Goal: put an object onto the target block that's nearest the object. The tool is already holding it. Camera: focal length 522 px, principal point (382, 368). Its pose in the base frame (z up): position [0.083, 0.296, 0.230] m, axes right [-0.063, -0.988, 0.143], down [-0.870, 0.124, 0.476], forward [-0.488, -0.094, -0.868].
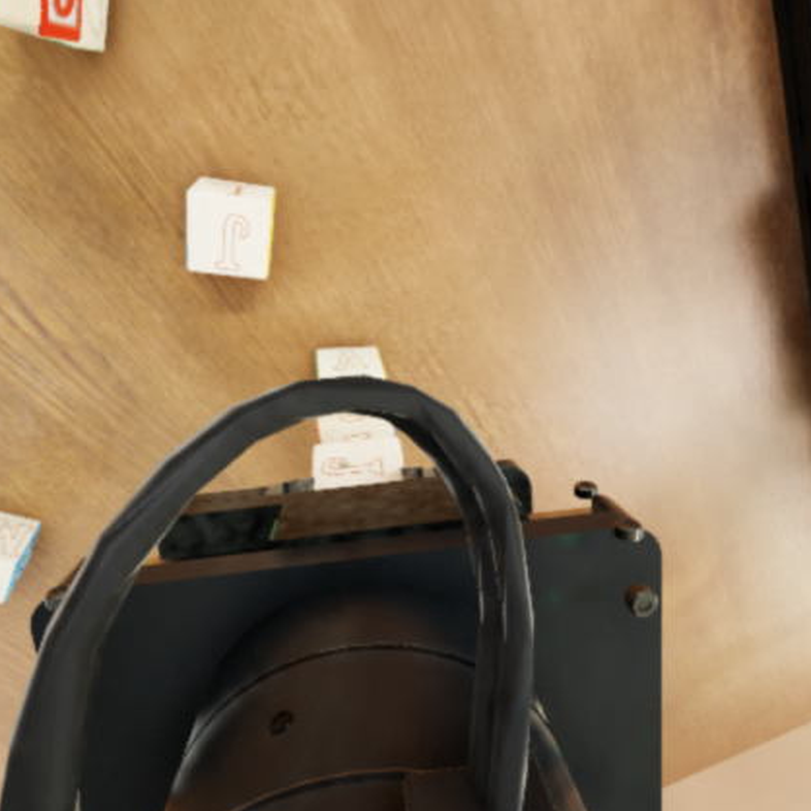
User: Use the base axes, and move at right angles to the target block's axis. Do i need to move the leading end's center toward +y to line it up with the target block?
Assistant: No
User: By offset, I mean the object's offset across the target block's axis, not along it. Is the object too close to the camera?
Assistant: Yes.
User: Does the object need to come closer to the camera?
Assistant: No.
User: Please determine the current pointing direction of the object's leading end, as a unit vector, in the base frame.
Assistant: [0.01, -0.06, -1.00]
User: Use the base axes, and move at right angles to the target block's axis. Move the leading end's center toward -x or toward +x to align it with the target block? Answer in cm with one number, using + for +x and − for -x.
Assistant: -0.65
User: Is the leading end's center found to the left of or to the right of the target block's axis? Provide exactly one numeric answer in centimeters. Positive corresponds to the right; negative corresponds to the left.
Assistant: -0.14
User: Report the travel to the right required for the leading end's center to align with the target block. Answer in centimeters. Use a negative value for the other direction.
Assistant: 0.14
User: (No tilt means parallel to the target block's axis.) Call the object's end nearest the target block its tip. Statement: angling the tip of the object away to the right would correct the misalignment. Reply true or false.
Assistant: false
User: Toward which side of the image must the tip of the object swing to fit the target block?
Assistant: Left
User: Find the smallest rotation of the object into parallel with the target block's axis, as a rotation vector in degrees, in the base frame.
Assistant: [4, 0, 0]
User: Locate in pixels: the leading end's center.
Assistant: (359, 471)
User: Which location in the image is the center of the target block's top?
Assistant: (360, 453)
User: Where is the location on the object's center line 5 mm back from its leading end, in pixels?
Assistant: (360, 481)
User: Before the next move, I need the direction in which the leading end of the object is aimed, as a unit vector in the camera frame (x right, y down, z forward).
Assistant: [-0.08, -0.49, 0.87]
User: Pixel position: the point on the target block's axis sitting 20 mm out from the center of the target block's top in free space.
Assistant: (366, 486)
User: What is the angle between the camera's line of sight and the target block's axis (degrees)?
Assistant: 38.2 deg
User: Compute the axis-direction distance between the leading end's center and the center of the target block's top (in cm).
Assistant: 1.90 cm
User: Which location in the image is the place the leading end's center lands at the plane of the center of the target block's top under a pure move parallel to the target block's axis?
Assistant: (354, 440)
